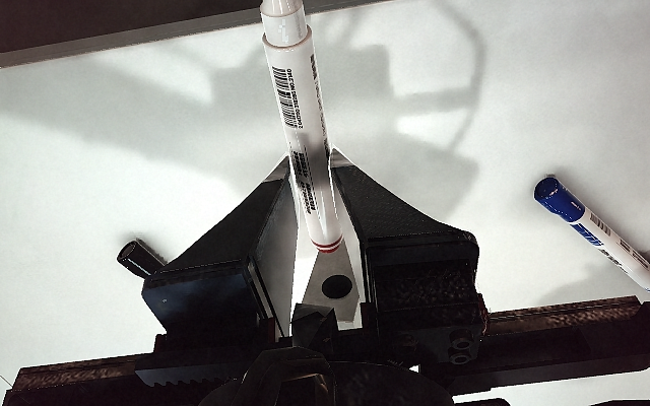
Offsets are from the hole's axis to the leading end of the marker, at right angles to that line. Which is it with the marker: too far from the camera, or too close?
Too close to the camera, 2.6 mm.
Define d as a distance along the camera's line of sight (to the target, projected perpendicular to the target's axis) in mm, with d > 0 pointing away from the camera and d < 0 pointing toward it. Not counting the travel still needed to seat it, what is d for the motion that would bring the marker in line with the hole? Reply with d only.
2.6
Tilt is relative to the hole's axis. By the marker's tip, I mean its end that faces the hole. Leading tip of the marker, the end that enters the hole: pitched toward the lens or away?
Away
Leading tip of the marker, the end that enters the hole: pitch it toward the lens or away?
Toward the lens
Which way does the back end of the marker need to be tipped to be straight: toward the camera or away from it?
The back end needs to be tipped away from the camera.
